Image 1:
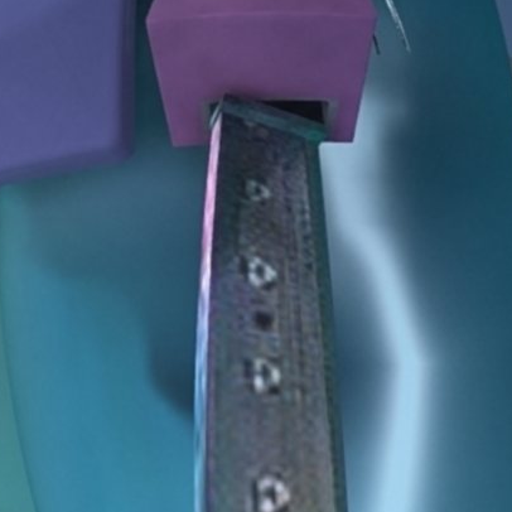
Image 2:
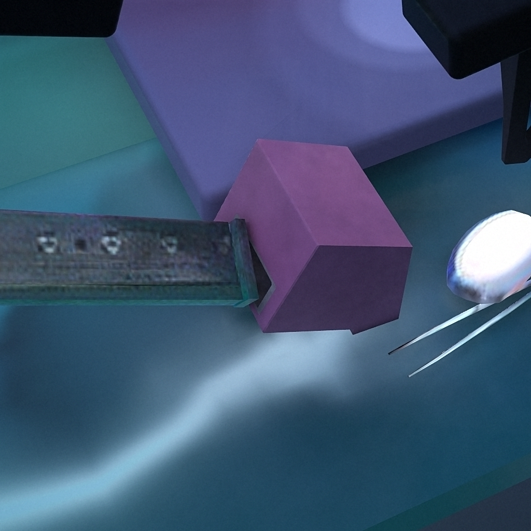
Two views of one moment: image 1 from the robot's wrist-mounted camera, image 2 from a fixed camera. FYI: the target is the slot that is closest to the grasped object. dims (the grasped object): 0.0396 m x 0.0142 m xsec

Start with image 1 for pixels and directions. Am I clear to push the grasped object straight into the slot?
No. Twist the grasped object 24° counterclockwise, as seen from its tail end. Then guide it straight in.
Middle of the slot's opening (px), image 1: (269, 117)
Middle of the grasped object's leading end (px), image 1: (269, 120)
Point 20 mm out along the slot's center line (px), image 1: (269, 154)
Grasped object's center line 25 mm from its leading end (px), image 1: (269, 167)
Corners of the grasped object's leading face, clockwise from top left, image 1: (224, 90), (327, 124), (309, 148), (210, 119)
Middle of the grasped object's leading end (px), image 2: (244, 262)
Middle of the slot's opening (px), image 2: (247, 262)
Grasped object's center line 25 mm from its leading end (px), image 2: (199, 261)
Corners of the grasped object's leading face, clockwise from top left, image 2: (229, 228), (245, 218), (259, 298), (243, 307)
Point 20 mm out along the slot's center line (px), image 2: (211, 262)
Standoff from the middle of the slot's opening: 2 mm
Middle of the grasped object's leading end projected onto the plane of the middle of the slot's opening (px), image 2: (248, 262)
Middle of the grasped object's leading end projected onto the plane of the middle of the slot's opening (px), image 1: (269, 117)

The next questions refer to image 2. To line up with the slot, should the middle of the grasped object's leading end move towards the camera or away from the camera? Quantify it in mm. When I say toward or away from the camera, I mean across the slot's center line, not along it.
0 mm
